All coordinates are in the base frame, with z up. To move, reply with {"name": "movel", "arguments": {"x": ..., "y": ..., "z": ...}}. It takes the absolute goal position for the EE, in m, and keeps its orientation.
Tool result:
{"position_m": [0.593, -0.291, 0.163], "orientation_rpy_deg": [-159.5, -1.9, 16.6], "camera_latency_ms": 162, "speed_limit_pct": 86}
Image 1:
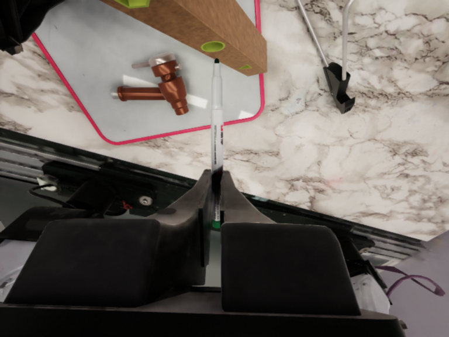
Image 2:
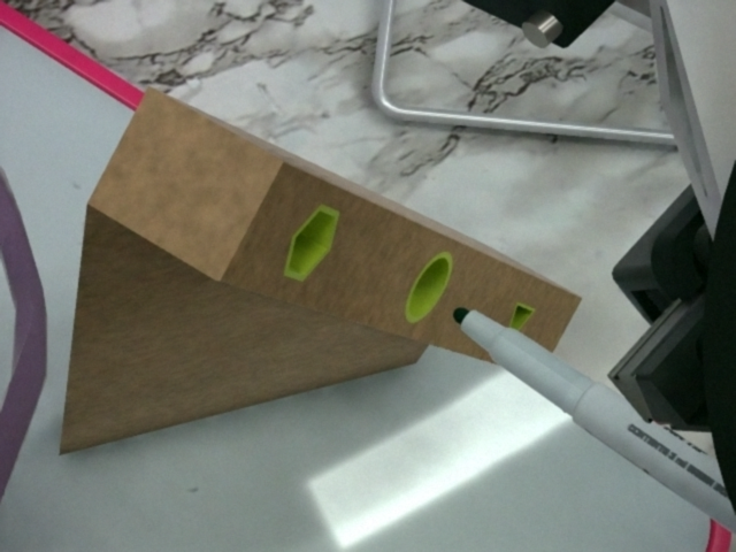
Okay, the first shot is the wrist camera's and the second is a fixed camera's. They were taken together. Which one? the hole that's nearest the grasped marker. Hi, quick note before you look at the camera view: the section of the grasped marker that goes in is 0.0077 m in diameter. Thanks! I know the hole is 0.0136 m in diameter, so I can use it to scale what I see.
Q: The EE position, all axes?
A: [0.593, -0.291, 0.163]
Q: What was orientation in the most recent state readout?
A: [-159.5, -1.9, 16.6]
